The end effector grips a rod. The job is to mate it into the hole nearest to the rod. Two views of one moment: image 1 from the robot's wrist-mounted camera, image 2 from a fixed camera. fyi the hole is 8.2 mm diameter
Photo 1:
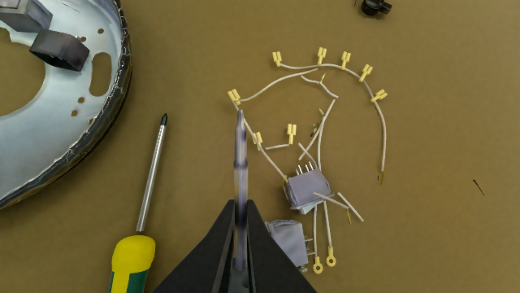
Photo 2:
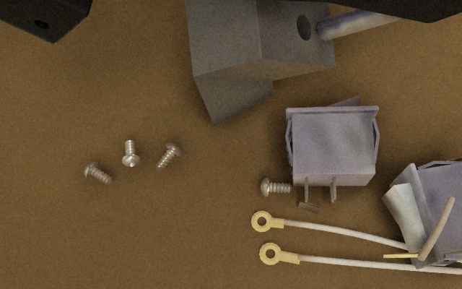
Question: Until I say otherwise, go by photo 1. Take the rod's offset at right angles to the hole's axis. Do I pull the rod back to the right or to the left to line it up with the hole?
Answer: right
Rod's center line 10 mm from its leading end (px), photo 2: [348, 22]
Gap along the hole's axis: 0 mm
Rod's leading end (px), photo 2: [320, 30]
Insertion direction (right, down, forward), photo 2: [-0.74, 0.09, 0.66]
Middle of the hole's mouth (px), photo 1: [247, 280]
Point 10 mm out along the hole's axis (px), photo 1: [248, 267]
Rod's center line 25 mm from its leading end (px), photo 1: [241, 233]
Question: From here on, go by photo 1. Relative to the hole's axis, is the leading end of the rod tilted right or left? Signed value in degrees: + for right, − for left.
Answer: 1
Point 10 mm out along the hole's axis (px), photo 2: [332, 19]
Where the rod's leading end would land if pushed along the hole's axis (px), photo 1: [241, 267]
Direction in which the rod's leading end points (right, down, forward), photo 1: [-0.03, 0.94, 0.34]
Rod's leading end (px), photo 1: [241, 266]
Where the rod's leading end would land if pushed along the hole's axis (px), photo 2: [319, 30]
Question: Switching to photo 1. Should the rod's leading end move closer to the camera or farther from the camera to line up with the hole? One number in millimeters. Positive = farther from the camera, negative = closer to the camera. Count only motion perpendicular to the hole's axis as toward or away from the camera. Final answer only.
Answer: -8
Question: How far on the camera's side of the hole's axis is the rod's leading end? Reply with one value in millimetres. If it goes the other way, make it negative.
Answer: -8
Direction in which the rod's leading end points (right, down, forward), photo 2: [-0.75, 0.10, 0.65]
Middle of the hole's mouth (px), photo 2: [304, 27]
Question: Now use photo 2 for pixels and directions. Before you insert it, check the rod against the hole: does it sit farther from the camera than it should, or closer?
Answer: Farther
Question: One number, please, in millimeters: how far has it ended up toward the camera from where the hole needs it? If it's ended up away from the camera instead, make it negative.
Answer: -9 mm
